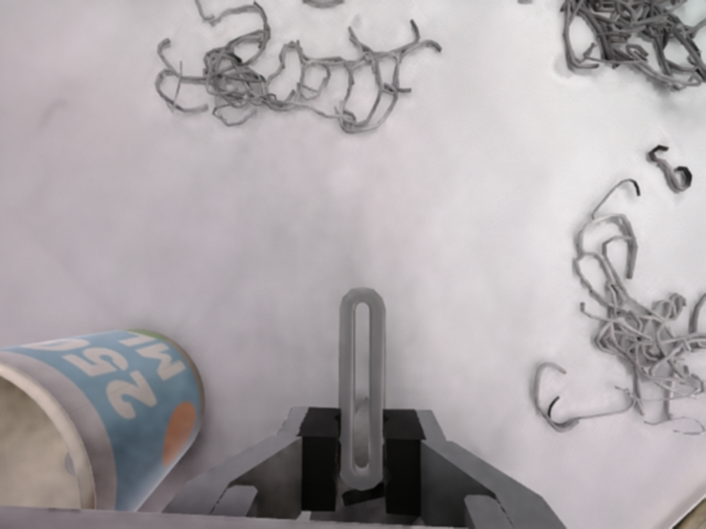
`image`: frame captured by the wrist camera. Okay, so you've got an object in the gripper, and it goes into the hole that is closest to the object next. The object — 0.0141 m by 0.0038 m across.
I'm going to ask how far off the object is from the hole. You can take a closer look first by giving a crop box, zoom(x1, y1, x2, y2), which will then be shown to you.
zoom(240, 269, 500, 529)
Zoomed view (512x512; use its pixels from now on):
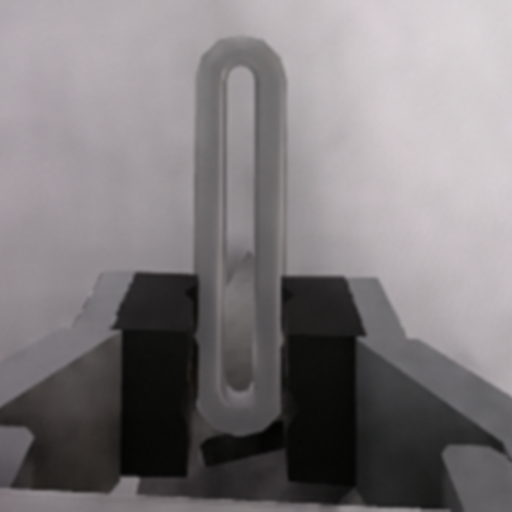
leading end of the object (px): [239, 430]
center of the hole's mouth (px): [247, 442]
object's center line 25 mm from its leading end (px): [239, 262]
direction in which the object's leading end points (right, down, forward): [-0.01, 1.00, -0.05]
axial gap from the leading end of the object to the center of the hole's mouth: 3 mm
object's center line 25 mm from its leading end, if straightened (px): [194, 269]
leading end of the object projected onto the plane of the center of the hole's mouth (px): [244, 451]
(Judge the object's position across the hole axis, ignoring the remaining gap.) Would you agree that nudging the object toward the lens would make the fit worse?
Yes
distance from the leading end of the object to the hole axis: 2 mm
